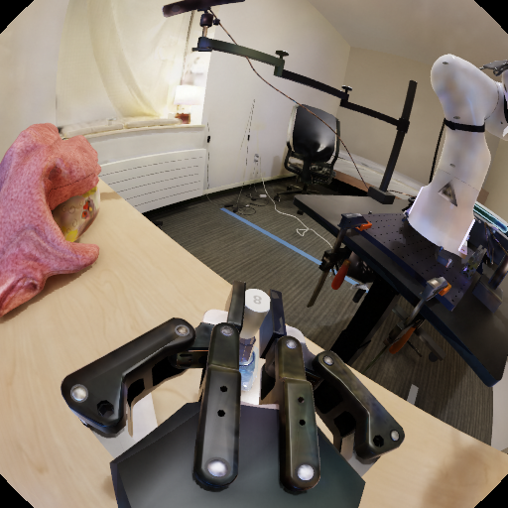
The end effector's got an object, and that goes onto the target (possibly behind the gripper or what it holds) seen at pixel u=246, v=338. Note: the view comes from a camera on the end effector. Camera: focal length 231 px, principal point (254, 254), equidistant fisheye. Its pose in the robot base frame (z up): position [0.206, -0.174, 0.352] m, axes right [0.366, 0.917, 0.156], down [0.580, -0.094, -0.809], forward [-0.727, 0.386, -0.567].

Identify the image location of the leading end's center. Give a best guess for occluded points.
(244, 327)

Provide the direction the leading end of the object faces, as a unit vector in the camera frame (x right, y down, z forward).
[-0.30, 0.76, 0.58]

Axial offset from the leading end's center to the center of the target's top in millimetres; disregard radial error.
16.1 mm

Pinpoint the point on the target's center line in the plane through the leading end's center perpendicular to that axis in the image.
(249, 324)

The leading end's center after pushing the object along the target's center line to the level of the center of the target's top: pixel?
(241, 340)

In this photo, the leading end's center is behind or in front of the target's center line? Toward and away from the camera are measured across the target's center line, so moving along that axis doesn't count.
in front

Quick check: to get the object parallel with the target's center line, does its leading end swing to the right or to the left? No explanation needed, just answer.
right

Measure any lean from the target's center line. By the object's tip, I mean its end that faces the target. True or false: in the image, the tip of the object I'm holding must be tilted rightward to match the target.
True

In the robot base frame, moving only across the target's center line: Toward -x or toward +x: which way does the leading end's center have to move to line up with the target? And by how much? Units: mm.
0.7 mm -x

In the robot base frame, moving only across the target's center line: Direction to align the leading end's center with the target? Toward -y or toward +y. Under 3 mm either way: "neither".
+y

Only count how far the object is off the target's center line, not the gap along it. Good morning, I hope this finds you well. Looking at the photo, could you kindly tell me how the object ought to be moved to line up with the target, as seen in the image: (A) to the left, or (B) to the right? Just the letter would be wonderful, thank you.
B

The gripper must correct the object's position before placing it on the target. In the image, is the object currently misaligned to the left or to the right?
To the left

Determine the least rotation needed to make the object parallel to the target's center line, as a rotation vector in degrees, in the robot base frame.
[7, -5, 0]

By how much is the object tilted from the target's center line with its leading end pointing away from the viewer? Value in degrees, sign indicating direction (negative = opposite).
1

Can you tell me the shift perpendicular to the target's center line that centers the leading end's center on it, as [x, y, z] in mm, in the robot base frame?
[-0.7, 4.1, 0.0]
